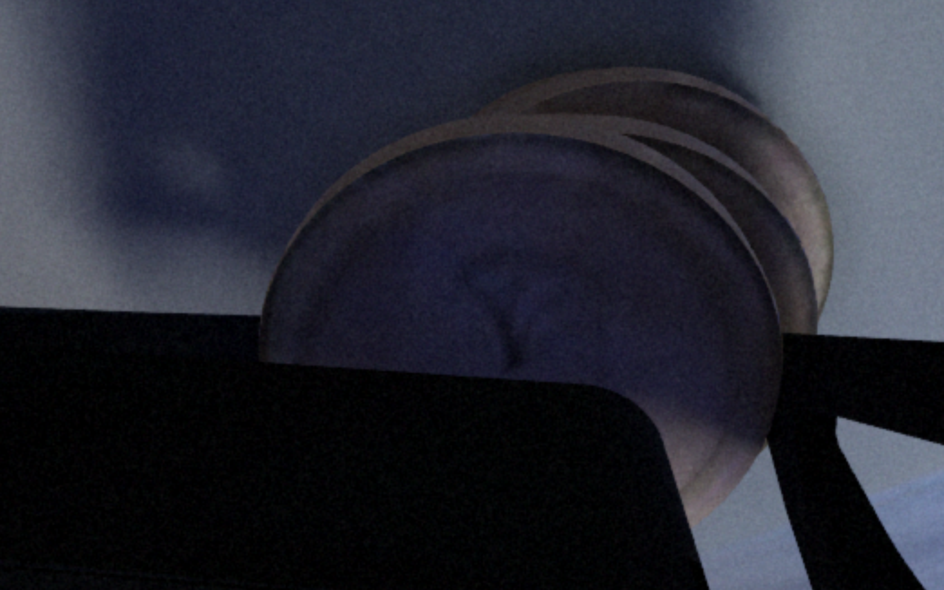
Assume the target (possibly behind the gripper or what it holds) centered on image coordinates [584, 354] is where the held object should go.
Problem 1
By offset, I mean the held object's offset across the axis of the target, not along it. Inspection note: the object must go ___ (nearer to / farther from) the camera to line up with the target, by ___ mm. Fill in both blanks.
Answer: Farther from, 6 mm
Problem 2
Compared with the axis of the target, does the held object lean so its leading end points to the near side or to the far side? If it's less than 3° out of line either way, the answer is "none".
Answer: none
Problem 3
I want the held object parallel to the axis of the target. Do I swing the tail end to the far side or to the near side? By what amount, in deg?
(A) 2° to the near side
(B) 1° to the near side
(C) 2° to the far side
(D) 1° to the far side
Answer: C
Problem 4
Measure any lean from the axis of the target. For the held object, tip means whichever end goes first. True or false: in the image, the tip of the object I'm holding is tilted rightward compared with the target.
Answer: True
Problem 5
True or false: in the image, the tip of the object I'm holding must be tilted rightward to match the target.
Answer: False
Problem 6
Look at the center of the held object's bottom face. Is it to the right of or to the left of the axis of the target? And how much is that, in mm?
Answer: left, 11 mm
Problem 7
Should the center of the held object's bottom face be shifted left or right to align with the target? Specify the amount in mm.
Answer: right, 11 mm
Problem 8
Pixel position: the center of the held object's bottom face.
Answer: (516, 349)
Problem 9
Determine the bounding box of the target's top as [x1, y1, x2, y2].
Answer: [346, 132, 821, 535]
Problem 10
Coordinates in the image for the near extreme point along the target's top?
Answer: (545, 135)
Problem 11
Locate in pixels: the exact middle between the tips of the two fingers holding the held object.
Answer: (515, 364)
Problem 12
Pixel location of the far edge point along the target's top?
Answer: (615, 532)
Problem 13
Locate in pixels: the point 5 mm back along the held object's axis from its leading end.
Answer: (515, 367)
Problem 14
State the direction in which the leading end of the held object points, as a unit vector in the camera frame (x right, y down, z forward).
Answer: [0.07, -0.36, 0.93]
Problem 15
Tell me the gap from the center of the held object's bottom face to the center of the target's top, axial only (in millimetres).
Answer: 4 mm
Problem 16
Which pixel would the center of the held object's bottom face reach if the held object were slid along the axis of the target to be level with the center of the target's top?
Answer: (514, 334)
